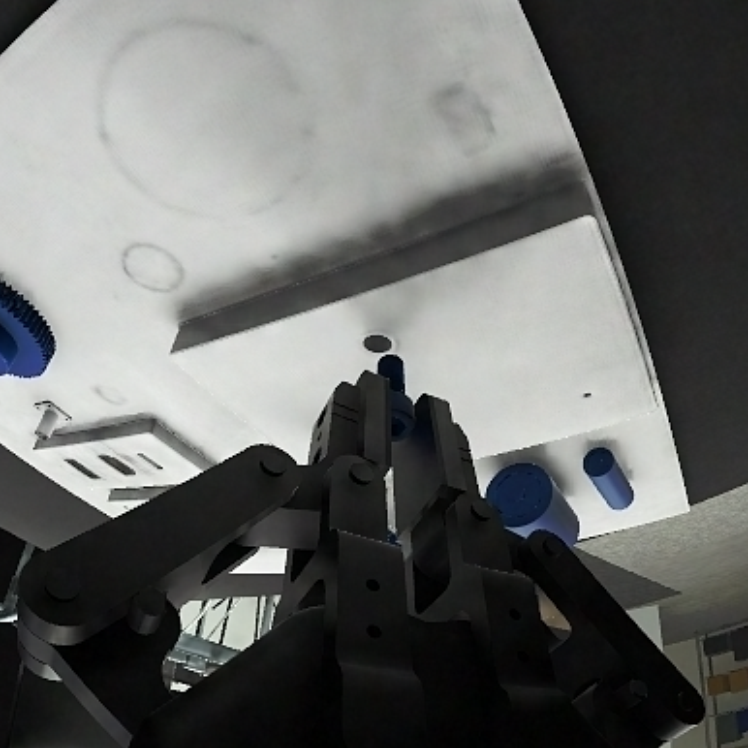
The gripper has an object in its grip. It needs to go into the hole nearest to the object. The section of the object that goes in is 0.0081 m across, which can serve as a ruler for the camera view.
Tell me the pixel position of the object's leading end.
[390, 363]

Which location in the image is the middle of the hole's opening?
[377, 344]

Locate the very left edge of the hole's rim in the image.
[363, 342]

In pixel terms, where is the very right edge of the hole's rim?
[391, 345]

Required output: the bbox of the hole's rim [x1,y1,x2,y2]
[363, 335, 391, 352]

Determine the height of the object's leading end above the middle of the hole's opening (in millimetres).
7

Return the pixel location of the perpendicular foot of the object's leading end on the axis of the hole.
[375, 362]

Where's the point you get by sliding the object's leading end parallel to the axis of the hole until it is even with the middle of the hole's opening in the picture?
[391, 345]

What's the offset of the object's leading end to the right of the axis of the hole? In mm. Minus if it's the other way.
5

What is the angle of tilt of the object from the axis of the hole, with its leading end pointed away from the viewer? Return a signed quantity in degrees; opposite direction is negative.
16

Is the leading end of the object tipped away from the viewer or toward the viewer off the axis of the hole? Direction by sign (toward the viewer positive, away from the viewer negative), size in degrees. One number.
-16

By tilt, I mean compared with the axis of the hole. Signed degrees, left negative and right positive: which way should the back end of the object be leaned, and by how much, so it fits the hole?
-3°
